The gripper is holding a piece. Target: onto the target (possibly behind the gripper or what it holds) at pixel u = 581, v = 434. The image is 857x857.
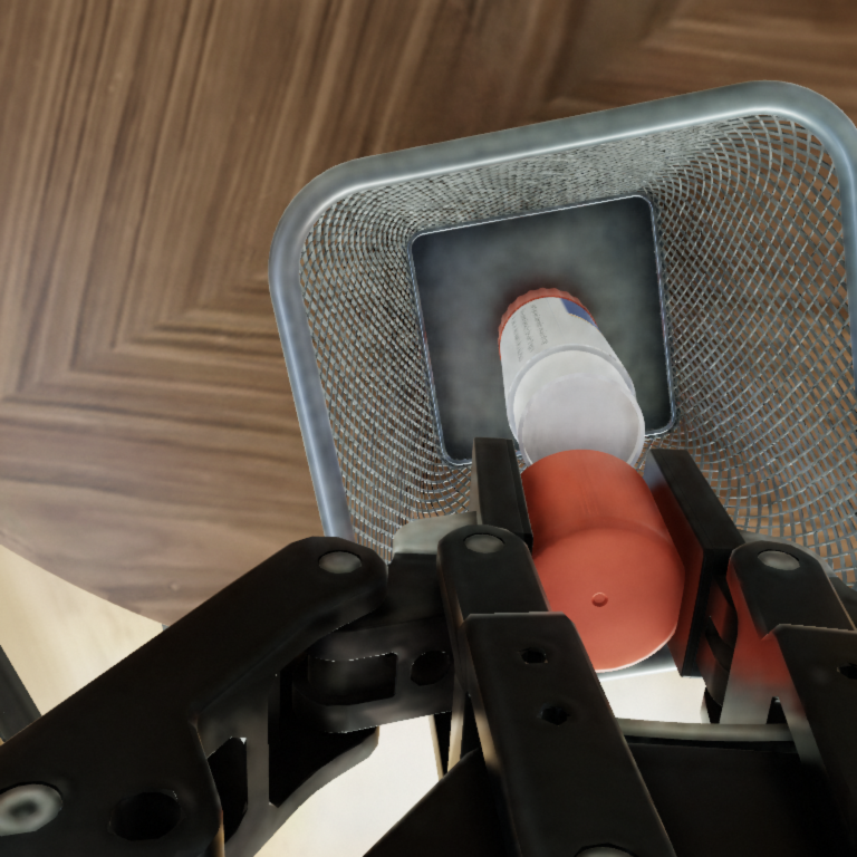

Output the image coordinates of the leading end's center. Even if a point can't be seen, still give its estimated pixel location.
[576, 520]
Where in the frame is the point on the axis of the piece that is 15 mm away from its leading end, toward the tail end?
[589, 563]
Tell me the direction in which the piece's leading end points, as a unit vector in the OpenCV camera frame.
[0.01, -0.37, 0.93]
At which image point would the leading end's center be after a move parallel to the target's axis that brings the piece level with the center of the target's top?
[569, 493]
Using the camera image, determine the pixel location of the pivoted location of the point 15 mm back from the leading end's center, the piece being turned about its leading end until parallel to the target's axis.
[586, 555]
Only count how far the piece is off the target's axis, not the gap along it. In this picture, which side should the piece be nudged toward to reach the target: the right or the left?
It should be nudged toward the right.
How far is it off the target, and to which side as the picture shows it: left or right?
5 mm to the left
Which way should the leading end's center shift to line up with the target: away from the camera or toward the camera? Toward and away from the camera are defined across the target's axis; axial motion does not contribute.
toward
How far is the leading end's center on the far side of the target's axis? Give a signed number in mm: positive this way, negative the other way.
10
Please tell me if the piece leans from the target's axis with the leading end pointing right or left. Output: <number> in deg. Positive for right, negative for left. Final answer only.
0
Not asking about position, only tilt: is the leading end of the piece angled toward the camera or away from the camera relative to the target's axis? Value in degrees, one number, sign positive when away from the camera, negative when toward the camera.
-6
